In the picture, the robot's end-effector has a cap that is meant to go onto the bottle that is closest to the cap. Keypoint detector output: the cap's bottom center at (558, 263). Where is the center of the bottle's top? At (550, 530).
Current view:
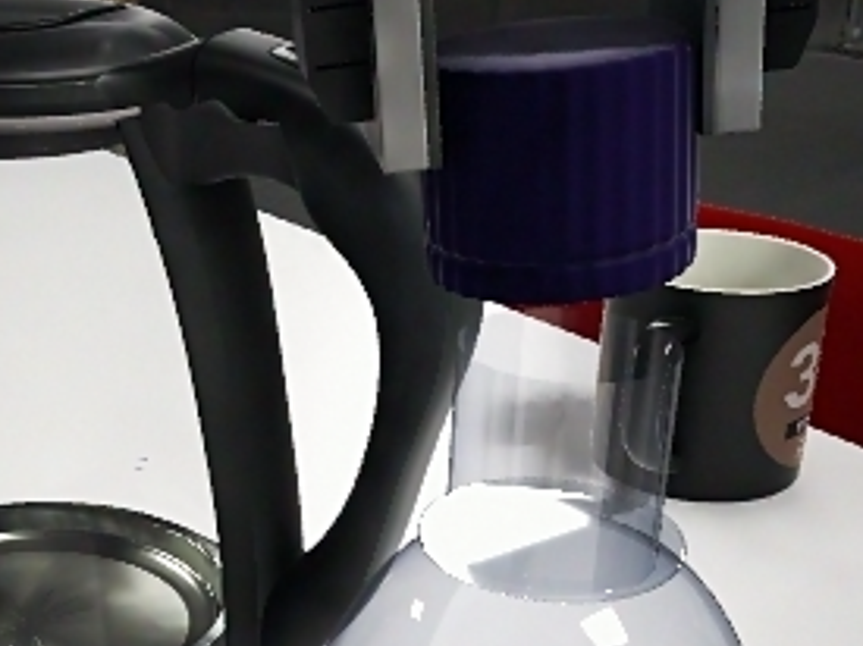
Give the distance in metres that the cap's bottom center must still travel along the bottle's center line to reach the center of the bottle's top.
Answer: 0.0308 m

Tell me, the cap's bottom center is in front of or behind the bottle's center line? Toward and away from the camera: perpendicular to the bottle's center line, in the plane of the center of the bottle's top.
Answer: Behind

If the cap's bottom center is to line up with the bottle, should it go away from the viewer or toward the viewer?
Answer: Toward

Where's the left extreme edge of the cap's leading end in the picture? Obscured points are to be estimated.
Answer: (426, 269)

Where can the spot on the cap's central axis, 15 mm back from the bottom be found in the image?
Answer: (555, 132)

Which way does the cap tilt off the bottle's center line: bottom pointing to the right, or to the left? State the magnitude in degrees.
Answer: 6 deg right

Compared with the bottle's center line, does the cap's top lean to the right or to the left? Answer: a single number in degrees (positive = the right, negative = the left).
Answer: -6

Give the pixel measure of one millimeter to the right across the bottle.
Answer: 8.7

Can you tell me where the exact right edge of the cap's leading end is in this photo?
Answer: (697, 257)

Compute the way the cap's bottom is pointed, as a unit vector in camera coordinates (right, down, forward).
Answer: [0.13, 0.89, 0.43]

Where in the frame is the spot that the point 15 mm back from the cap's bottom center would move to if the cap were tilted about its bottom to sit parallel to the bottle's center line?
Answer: (570, 131)

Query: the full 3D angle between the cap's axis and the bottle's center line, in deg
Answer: 6
